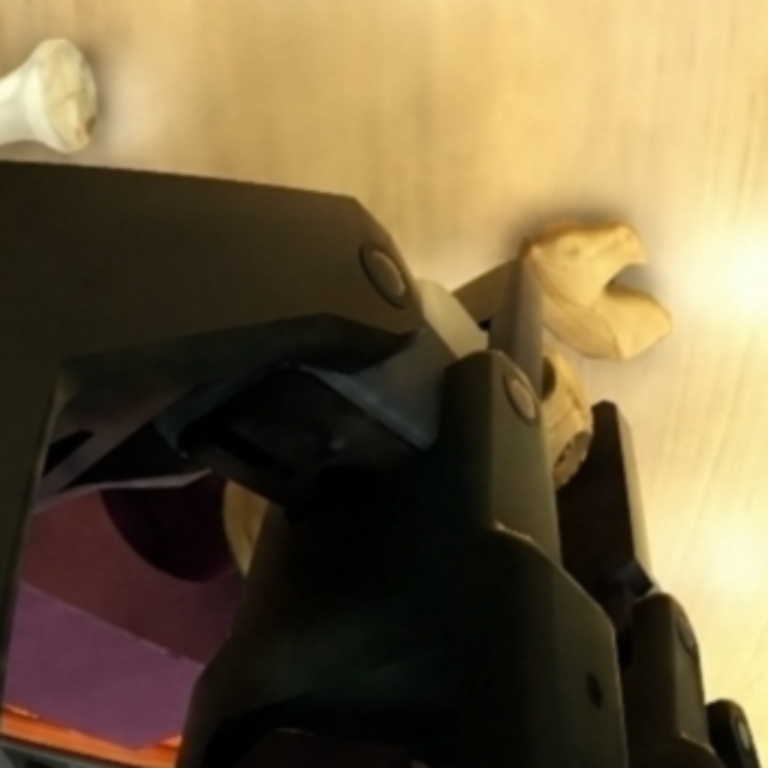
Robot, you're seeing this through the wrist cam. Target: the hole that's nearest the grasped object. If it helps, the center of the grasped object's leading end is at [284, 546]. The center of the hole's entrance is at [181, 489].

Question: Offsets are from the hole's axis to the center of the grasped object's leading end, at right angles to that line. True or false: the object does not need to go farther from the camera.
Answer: True

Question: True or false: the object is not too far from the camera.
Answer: False

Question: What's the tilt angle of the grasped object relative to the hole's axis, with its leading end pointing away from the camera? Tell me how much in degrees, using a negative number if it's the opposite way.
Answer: -4

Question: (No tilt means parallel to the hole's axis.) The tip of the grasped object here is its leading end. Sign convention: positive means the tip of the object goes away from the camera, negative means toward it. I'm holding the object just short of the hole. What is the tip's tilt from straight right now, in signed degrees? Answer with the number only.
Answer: -4

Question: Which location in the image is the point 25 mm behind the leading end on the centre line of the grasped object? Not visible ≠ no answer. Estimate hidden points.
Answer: [400, 480]

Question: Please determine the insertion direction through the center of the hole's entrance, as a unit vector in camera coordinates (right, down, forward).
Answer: [-0.81, 0.45, 0.38]

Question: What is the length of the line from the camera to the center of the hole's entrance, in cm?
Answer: 12.7 cm

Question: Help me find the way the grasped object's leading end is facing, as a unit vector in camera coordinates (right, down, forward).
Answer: [-0.83, 0.47, 0.31]

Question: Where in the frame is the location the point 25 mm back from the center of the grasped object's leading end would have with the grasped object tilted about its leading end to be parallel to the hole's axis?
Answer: [396, 483]

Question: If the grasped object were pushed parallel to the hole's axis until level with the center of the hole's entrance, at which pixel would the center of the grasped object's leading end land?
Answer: [254, 562]
